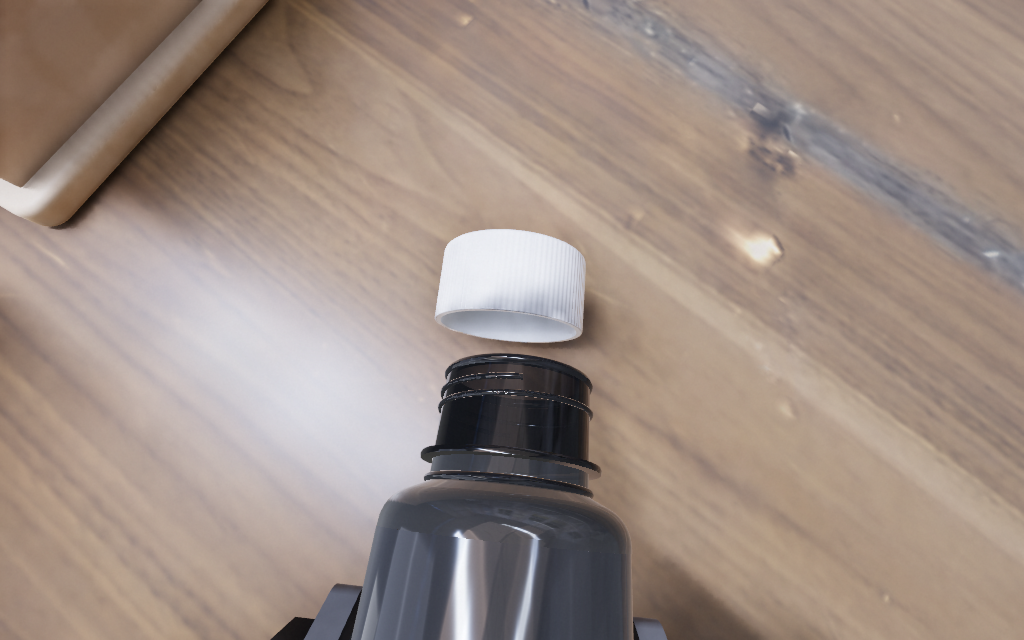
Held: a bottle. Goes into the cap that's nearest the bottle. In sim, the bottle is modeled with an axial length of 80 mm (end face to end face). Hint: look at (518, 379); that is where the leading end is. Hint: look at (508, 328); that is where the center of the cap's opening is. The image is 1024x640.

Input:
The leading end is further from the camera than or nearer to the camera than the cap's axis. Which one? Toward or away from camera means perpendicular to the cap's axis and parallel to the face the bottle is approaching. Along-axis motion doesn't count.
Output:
nearer
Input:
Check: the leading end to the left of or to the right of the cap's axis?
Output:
right
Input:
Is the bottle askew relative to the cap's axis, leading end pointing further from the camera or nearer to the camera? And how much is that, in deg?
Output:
further, 14 degrees
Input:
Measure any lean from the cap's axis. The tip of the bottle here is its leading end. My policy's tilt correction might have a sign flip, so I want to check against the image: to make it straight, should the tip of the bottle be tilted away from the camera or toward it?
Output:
The tip should be tilted toward the camera.
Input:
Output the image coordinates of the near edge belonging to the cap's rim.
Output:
(508, 311)
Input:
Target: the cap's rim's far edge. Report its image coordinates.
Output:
(508, 340)
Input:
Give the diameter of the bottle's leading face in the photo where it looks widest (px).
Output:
147 px
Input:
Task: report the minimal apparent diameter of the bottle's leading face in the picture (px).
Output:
49 px
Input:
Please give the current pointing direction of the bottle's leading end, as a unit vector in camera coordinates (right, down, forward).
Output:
[0.10, -0.88, 0.46]
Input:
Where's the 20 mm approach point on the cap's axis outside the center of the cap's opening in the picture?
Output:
(500, 409)
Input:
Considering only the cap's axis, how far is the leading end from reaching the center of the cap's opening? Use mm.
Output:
13 mm
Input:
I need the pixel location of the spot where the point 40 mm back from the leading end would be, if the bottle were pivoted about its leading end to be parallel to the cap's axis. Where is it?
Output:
(500, 579)
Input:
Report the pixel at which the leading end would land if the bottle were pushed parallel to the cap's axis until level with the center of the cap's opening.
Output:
(523, 322)
